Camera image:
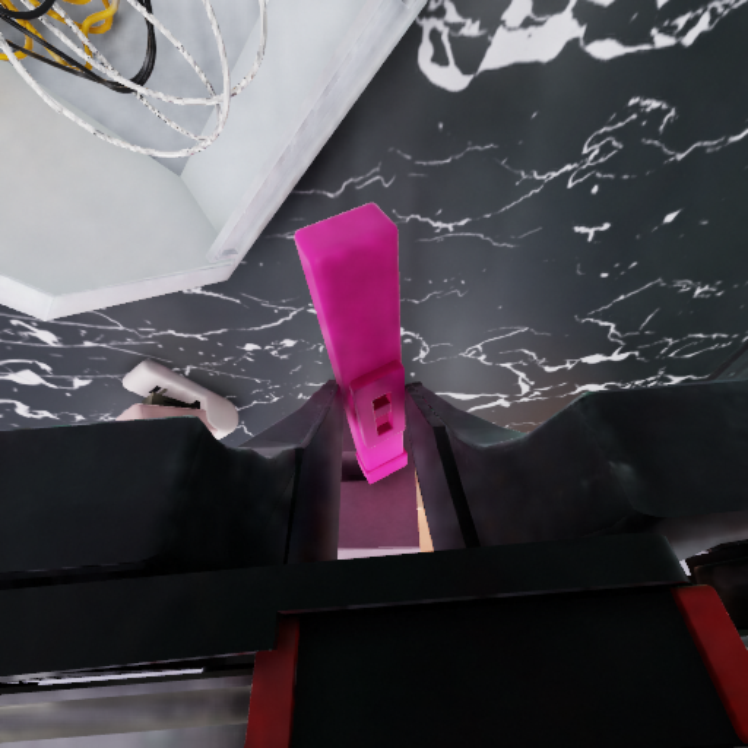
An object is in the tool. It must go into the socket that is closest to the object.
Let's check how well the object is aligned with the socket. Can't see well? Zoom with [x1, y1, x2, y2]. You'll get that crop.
[260, 320, 470, 530]
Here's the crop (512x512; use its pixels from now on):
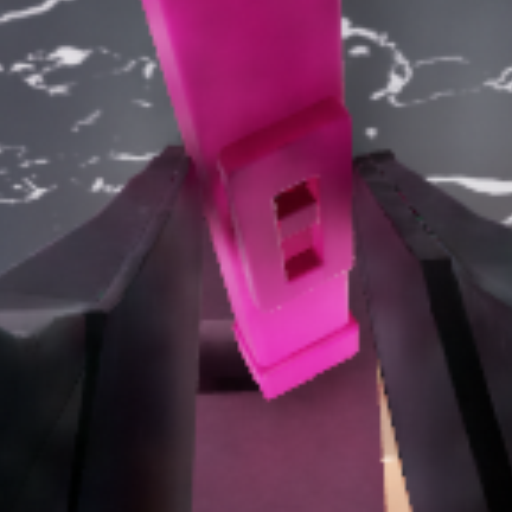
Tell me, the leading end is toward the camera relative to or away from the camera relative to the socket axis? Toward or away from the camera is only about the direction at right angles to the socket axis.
Toward
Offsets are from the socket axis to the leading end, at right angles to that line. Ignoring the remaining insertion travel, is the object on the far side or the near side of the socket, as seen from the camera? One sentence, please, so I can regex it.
It is on the near side.
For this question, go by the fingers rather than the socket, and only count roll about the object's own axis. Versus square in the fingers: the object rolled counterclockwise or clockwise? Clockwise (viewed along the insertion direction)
Counterclockwise
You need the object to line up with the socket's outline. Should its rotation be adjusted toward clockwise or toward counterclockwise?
It should be adjusted toward clockwise.
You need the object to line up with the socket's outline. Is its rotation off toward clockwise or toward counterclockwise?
It's off toward counterclockwise.
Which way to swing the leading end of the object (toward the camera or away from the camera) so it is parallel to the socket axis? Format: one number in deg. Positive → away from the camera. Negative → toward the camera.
-6
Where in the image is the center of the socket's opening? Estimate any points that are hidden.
(222, 355)
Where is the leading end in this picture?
(298, 349)
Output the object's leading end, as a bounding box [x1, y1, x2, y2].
[237, 298, 360, 403]
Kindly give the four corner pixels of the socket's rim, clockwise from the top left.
(167, 321), (280, 317), (280, 391), (161, 395)
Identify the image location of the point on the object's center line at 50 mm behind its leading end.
(285, 254)
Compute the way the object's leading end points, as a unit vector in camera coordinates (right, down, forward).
[0.07, 0.54, 0.84]
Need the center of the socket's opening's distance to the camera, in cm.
23.0 cm
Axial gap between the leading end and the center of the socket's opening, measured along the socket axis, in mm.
7.7 mm
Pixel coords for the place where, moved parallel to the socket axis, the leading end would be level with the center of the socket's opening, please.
(301, 364)
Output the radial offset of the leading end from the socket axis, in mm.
19.3 mm
